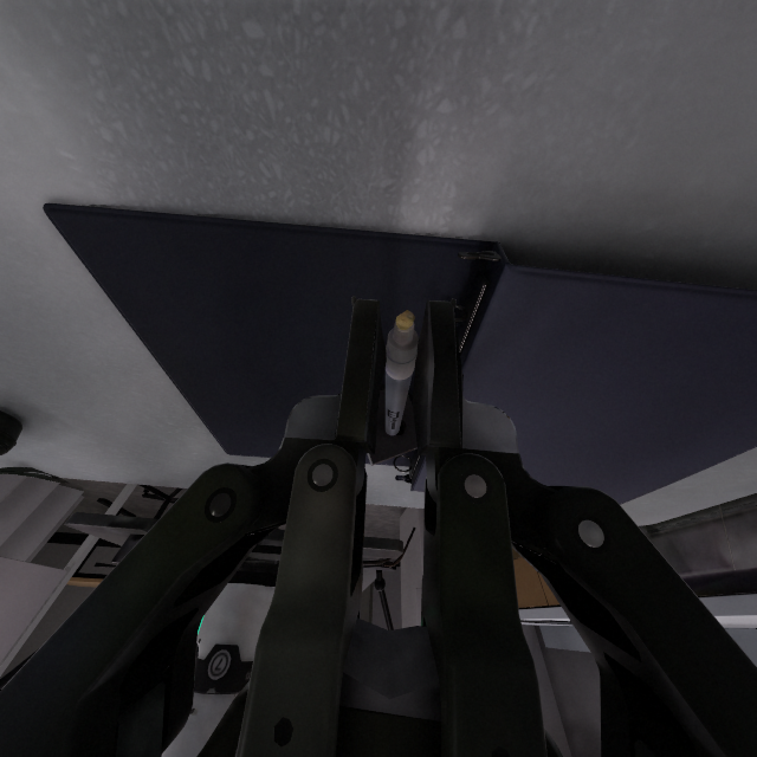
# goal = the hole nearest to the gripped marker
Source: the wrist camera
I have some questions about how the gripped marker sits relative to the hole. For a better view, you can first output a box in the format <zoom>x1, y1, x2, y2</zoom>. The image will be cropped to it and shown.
<zoom>330, 380, 450, 500</zoom>
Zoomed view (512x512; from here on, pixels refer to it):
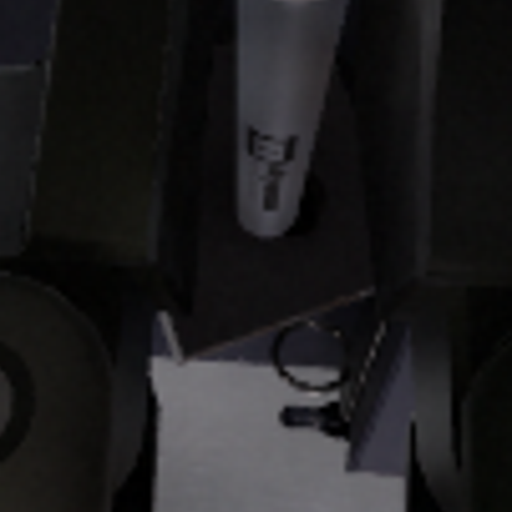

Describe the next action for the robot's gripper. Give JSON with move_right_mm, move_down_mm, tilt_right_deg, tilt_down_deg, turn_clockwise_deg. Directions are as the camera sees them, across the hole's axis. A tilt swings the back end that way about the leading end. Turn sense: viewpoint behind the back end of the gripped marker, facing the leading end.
{"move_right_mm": 4.6, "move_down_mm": -1.8, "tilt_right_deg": 5, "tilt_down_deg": 2, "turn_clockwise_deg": 0}

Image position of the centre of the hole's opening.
x=292, y=199

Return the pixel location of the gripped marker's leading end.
x=266, y=208

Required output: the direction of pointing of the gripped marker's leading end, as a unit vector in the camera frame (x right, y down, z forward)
[0.02, 0.41, 0.91]

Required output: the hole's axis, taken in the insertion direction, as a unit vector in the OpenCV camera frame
[-0.06, 0.37, 0.93]

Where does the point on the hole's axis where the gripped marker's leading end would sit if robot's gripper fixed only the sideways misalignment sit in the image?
x=293, y=198

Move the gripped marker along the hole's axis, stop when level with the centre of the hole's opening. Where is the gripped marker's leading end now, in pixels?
x=265, y=209
